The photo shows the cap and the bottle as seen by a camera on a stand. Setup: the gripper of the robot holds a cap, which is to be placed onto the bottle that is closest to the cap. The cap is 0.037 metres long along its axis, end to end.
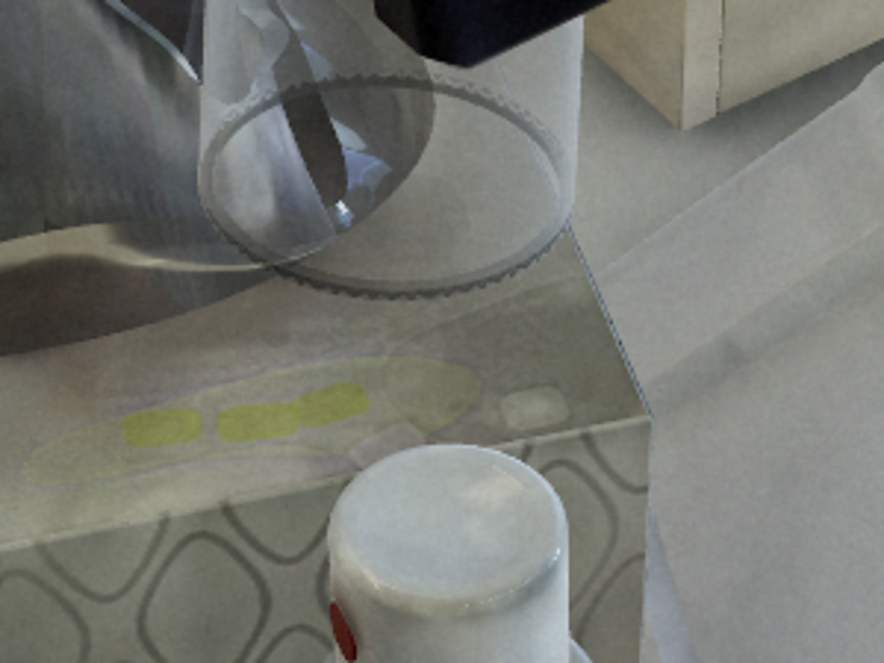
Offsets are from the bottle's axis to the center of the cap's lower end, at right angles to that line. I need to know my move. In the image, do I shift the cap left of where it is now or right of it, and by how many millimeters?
Right of it, 3.0 mm
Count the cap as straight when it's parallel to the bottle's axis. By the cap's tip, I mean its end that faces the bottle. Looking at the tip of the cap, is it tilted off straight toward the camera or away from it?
Toward
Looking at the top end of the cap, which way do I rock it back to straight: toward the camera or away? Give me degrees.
Toward the camera, 5°
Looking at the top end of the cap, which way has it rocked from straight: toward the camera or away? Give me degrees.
Away from the camera, 5°
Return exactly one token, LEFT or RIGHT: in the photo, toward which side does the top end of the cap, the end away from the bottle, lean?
RIGHT
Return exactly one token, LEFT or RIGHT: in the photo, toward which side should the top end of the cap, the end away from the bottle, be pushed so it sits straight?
LEFT
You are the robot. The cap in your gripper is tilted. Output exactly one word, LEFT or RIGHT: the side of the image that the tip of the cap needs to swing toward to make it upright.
RIGHT
